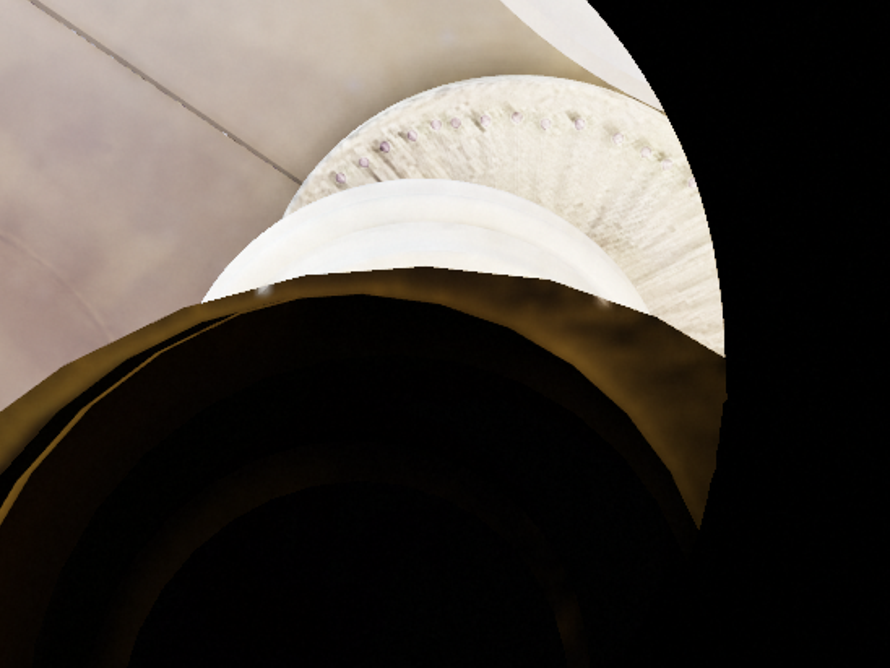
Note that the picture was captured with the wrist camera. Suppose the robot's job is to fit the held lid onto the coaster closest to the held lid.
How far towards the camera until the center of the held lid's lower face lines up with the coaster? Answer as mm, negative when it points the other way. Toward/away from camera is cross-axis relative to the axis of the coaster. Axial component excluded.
9.4

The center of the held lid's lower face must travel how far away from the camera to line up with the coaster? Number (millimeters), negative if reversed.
-9.4

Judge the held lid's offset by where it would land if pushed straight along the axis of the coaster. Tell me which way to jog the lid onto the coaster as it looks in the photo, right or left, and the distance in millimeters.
Right, 12.8 millimeters

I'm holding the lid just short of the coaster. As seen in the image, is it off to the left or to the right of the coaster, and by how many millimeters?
To the left, 12.8 mm

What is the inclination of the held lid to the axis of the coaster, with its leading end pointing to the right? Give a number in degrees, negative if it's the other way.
-9.2

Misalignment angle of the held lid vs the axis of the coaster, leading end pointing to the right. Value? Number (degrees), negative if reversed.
-9.2

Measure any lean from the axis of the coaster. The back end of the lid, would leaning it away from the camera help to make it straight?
Yes
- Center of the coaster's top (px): [515, 347]
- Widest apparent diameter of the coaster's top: 534 px
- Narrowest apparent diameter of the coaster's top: 481 px
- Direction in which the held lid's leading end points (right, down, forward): [-0.05, -0.27, 0.96]
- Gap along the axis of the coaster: 23.0 mm
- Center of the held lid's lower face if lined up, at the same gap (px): [505, 402]
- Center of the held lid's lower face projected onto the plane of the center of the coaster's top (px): [442, 373]
